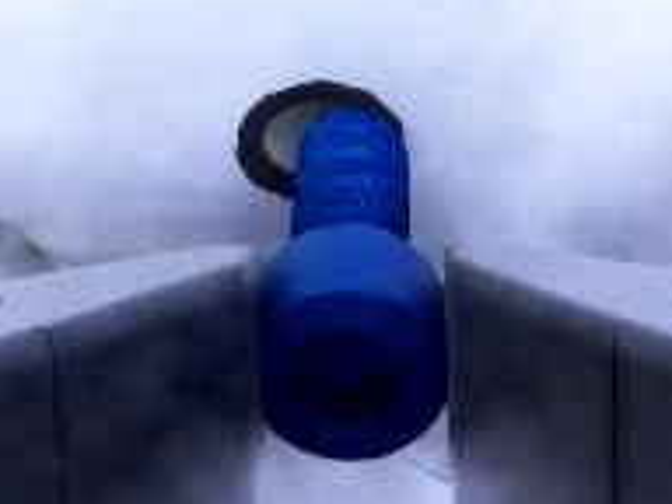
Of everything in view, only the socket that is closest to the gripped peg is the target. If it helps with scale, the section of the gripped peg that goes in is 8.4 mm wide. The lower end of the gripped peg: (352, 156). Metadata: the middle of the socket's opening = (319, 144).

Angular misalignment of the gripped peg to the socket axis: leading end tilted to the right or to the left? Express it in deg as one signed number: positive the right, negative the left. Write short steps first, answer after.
Leading end at (352, 156)
20 mm back along its center line: (353, 298)
If it were straight, that would be at (354, 364)
The difference has a component of 1.5 px to the left
At about 15.2 px/mm, that's 1.5 / 15.2 = 0.1 mm
Its back end leans asin(0.1 / 20) = 0° that way
So: 0
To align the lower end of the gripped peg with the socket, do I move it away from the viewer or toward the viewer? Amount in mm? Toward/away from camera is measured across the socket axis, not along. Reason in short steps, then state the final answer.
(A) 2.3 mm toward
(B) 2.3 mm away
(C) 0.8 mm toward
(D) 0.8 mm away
Leading end at (352, 156), socket at (319, 144)
Gap along the axis ≈ 3.8 mm
Pushed straight in, it lands at (351, 121)
Its miss has a component of 22.5 px toward the viewer
Scale that way ≈ 9.62 px/mm
Offset = 22.5 / 9.62 = 2.3 mm
So: B
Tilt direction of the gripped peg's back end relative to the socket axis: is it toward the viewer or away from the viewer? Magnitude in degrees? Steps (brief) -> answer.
If it were straight, the gripped peg would be seen about 44° from end-on
It's seen about 27° from end-on
Its back end leans 44 - 27 = 17° toward the viewer, so its leading end points away from the viewer
So: toward, 17°
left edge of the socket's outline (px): (261, 144)
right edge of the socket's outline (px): (377, 144)
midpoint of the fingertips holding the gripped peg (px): (372, 302)
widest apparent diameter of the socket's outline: 115 px
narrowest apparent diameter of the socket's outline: 83 px
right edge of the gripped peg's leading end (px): (408, 156)
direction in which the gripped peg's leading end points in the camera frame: [0.04, -0.40, 0.92]
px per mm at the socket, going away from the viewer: 9.5
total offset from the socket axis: 3.4 mm
